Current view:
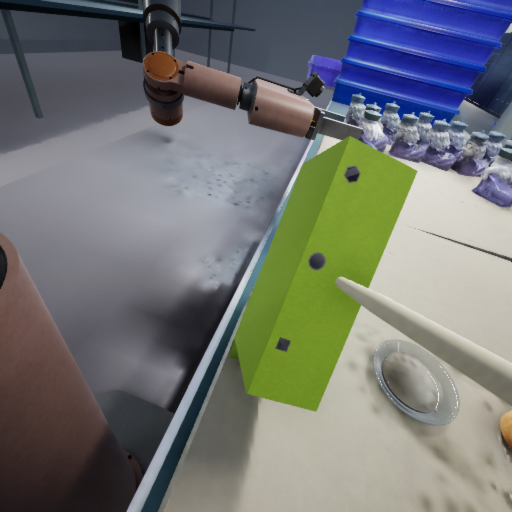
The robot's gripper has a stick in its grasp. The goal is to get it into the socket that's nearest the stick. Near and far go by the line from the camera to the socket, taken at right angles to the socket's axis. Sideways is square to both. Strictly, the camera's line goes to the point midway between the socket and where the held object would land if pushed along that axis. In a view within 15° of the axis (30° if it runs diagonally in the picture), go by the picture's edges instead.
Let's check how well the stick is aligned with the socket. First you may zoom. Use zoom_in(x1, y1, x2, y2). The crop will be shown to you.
zoom_in(280, 210, 390, 320)
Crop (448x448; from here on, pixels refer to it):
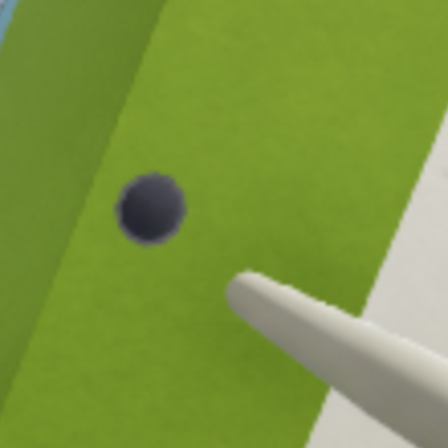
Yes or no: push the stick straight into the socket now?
No. Swing the stick's tail end 2.9° toward the top of the picture, pivoting on its leading end. Shift the stick 3 mm toward the top of the picture and 1 mm nearer to the camera. Then guide it straight in.
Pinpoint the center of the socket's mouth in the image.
[150, 209]
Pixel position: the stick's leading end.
[243, 291]
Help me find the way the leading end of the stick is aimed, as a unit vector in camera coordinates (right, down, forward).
[-0.18, -0.19, 0.97]
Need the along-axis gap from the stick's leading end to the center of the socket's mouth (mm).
18 mm
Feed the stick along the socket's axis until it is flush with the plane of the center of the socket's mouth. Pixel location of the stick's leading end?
[150, 246]
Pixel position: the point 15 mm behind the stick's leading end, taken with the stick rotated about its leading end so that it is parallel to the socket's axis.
[362, 348]
